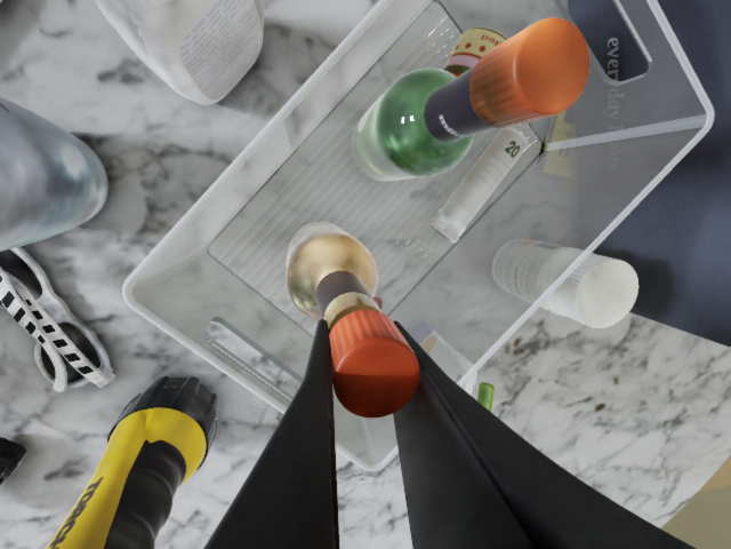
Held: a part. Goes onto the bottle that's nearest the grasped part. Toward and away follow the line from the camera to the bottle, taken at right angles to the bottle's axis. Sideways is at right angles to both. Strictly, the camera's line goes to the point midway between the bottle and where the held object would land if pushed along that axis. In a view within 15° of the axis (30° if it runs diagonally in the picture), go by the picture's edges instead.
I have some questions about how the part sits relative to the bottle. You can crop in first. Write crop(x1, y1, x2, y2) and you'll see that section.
crop(310, 280, 430, 400)
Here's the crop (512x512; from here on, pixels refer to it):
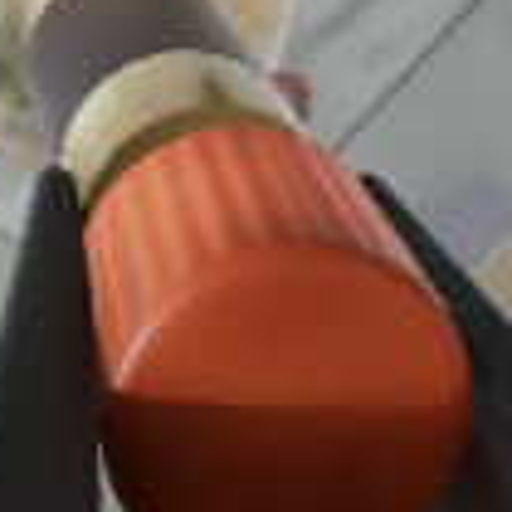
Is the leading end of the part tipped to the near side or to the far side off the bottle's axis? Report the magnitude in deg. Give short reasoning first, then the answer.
If it were straight, the part would be seen about 27° from end-on
It's seen about 26° from end-on
Its rear end leans 27 - 26 = 1° to the near side, so its leading end points to the far side
Answer: Far side, 1 degree
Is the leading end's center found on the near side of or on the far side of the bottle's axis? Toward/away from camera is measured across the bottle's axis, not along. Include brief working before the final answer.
Leading end at [232, 276], bottle at [212, 232]
Gap along the axis ≈ 3.7 mm
Pushed straight on, it lands at [223, 256]
Its miss has a component of 26.4 px to the far side
Scale that way ≈ 11.96 px/mm
Offset = 26.4 / 11.96 = 2.2 mm
Answer: Far side
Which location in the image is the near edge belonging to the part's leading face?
[169, 139]
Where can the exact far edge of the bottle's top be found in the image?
[262, 342]
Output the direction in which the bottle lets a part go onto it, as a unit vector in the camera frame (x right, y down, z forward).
[-0.19, -0.22, 0.96]
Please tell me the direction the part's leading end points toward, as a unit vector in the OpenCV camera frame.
[-0.18, -0.22, 0.96]
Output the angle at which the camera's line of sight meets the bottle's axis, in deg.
25 degrees
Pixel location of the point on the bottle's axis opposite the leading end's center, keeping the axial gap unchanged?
[220, 251]
